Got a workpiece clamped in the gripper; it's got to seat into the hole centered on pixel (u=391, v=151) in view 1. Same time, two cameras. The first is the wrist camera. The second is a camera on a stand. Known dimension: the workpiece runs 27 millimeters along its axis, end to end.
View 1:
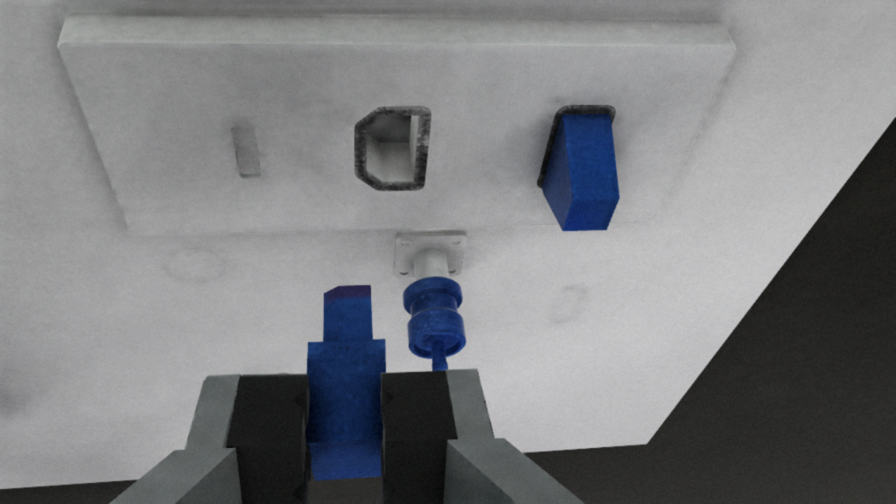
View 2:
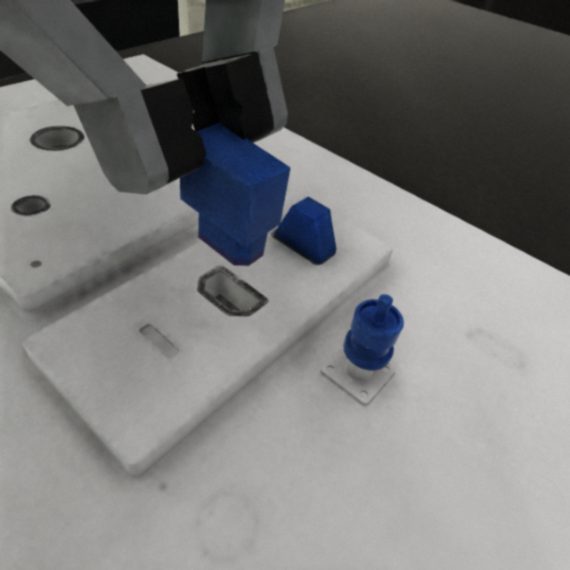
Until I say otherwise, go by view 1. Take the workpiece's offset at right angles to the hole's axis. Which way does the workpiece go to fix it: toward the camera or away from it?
Toward the camera, 7.7 mm.

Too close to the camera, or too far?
Too far.

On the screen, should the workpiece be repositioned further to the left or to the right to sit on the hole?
It should be repositioned further to the right.

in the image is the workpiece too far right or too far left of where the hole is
too far left

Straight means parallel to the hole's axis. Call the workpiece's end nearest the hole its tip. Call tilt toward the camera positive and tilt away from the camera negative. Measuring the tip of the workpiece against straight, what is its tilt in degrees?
+5°

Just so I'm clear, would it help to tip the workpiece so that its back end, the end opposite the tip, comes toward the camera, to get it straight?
Yes
